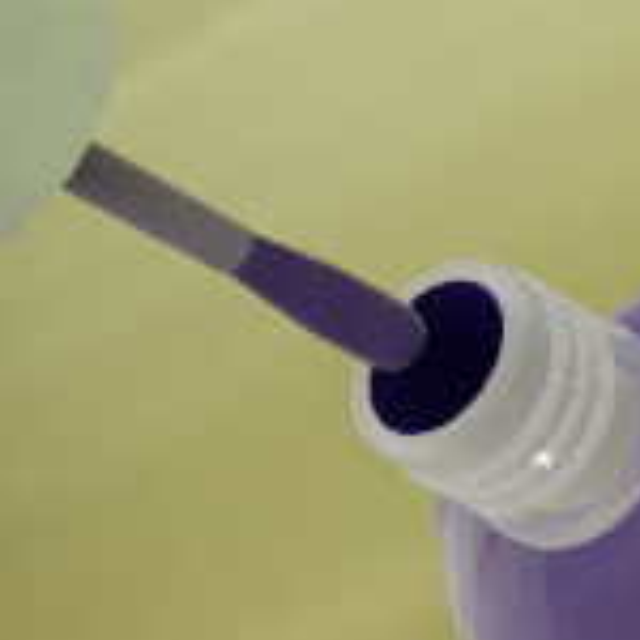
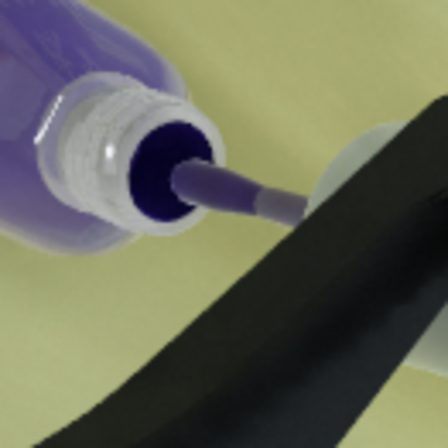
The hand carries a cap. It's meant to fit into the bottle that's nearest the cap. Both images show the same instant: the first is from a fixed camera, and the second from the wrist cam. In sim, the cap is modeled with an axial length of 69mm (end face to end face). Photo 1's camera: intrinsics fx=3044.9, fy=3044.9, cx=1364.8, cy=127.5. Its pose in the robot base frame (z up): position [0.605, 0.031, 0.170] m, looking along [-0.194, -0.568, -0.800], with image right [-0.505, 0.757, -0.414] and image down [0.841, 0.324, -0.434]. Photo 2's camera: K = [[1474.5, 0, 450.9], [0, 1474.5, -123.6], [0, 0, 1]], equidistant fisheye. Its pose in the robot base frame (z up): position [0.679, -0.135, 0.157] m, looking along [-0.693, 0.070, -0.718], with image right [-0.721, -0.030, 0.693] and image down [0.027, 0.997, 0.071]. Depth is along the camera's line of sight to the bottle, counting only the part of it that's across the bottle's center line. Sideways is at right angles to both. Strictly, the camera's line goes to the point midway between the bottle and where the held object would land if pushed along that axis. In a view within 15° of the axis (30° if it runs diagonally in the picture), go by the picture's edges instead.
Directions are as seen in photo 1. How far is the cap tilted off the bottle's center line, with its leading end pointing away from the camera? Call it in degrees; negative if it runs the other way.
-4
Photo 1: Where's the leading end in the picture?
(406, 344)
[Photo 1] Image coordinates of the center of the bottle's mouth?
(434, 355)
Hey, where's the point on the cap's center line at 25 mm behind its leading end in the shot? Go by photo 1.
(37, 142)
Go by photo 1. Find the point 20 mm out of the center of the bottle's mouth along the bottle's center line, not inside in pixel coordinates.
(170, 206)
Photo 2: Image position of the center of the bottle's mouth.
(172, 172)
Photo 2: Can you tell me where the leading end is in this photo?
(184, 178)
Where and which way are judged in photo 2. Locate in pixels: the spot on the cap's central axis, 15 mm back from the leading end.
(286, 208)
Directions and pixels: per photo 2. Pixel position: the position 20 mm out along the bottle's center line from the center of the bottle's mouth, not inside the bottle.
(313, 229)
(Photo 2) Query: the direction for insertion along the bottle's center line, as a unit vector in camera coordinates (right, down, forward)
[-0.69, -0.07, 0.72]
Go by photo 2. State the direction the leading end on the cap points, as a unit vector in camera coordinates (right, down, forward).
[-0.68, 0.00, 0.73]
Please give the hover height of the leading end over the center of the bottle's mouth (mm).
2 mm
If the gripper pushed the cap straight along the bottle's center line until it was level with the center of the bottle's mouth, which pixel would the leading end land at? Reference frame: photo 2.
(170, 173)
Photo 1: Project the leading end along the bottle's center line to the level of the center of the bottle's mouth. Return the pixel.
(432, 359)
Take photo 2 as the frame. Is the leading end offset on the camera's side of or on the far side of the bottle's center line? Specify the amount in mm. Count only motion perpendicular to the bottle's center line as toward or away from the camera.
0 mm
